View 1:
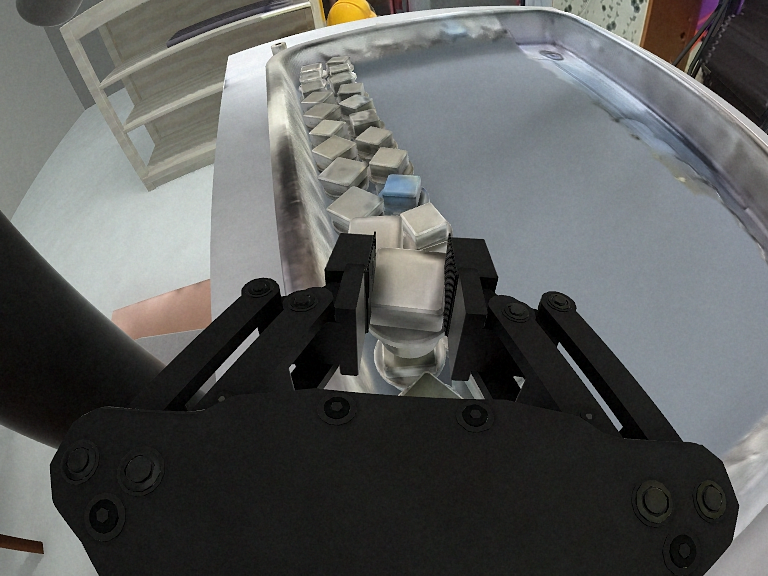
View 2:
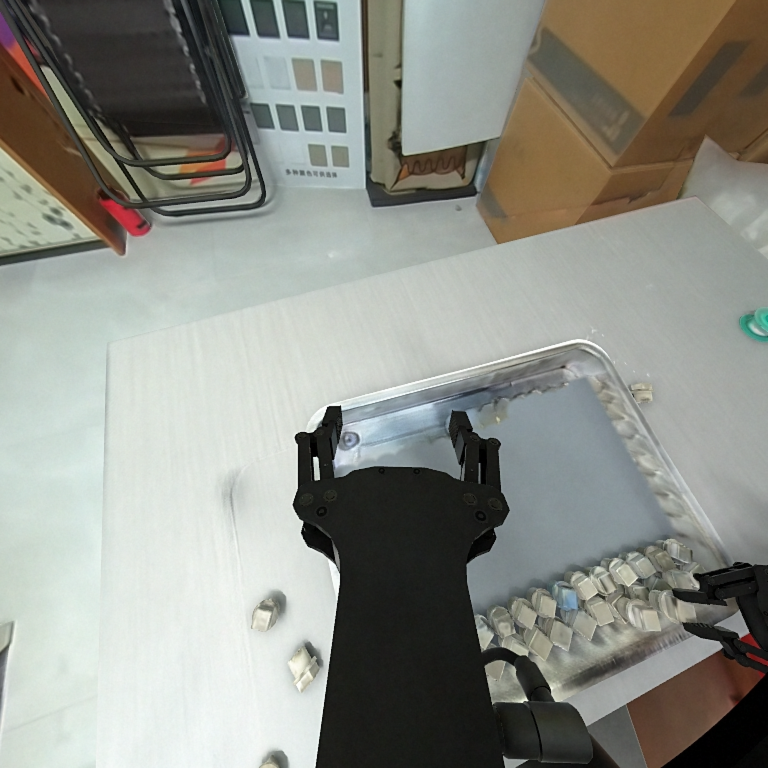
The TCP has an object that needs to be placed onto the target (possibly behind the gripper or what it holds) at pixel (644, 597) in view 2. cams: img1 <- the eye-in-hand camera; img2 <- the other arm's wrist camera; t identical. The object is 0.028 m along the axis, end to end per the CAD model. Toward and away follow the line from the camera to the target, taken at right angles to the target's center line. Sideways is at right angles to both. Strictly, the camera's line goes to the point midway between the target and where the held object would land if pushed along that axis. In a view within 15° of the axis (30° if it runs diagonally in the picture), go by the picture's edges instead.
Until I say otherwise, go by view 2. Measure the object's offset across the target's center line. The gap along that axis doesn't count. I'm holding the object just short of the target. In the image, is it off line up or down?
up
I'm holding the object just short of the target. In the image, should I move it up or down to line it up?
down
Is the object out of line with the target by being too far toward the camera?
No
